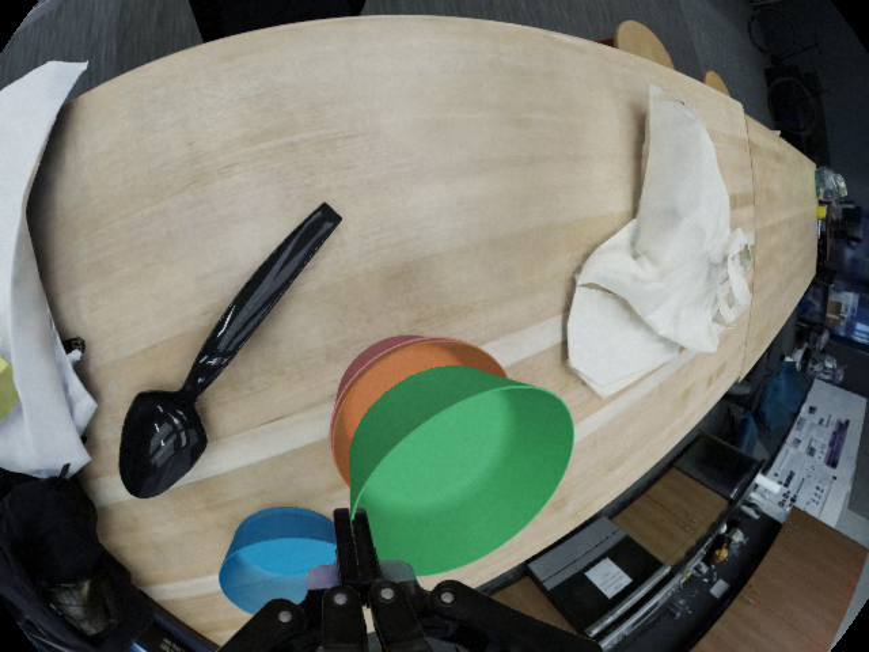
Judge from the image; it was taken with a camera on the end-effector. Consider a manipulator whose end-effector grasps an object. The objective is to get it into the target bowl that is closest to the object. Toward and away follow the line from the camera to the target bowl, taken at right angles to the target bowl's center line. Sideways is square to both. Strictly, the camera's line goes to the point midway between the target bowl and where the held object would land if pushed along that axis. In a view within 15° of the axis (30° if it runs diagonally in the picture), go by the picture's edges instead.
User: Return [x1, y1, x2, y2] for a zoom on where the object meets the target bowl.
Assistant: [240, 260, 580, 600]
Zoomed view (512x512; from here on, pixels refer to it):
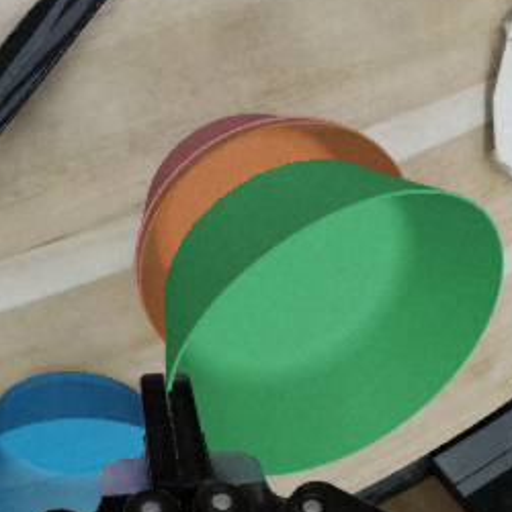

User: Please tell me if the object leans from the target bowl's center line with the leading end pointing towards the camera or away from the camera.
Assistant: Towards

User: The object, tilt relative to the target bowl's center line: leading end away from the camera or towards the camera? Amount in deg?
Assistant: Towards, 6°

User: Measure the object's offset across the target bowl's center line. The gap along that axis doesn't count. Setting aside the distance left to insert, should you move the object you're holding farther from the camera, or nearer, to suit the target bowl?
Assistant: Farther

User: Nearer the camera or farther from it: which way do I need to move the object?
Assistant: Farther from it.

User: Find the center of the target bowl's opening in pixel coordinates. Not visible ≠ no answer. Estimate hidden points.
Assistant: [288, 263]

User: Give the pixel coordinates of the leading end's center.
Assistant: [291, 275]

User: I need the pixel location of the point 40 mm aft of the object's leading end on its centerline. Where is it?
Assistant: [346, 344]

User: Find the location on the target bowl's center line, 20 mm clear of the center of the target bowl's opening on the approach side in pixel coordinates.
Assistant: [309, 290]

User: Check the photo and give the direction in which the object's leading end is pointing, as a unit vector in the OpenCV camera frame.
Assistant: [-0.44, -0.32, 0.84]

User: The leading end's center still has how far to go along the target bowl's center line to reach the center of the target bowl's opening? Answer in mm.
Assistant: 15 mm

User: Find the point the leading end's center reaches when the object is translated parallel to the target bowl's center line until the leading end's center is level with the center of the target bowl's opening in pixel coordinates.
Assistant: [275, 255]
